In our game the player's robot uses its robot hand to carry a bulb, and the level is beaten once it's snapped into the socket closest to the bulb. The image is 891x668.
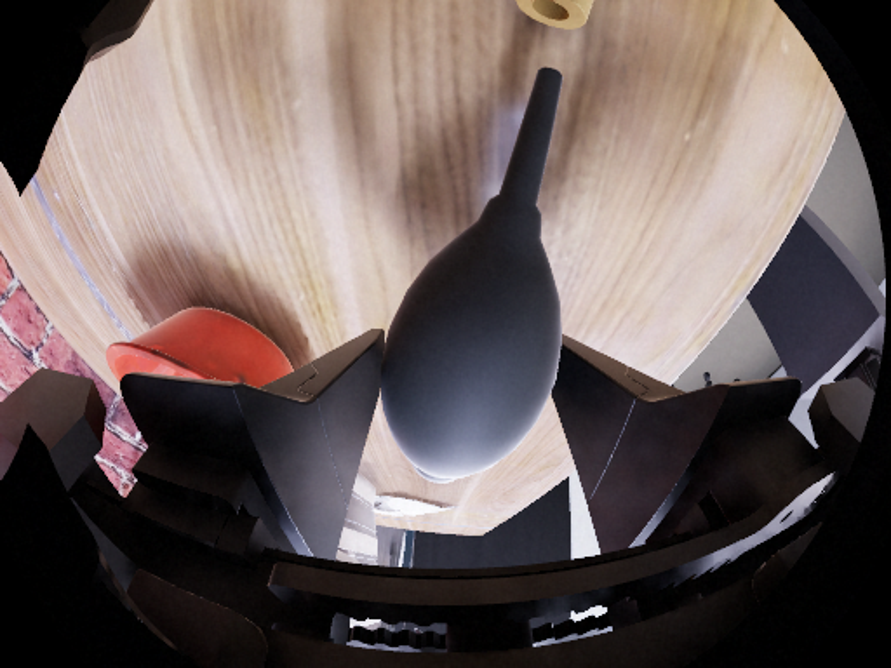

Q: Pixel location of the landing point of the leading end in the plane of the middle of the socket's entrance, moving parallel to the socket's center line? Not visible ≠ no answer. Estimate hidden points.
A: (569, 23)
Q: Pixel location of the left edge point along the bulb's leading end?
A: (538, 67)
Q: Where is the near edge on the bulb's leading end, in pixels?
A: (553, 67)
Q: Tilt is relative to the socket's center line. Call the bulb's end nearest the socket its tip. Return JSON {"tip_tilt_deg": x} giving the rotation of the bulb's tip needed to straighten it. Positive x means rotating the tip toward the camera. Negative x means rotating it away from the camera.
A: {"tip_tilt_deg": -2}
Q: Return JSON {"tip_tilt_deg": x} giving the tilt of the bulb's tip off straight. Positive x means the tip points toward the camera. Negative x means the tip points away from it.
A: {"tip_tilt_deg": 2}
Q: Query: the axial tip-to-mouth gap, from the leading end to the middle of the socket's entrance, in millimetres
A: 16.5
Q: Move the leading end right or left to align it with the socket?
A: left
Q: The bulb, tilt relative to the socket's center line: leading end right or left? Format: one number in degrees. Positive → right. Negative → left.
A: -6
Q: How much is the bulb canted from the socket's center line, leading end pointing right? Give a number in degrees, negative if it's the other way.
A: -6
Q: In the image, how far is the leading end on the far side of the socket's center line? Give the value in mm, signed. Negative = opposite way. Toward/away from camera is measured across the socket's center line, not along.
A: 3.4
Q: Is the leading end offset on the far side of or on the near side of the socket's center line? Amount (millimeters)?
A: 3.4 mm to the far side
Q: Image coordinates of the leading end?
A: (551, 71)
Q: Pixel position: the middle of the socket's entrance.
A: (550, 10)
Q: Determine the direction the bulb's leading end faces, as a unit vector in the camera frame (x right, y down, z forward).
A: [0.21, -0.86, -0.47]
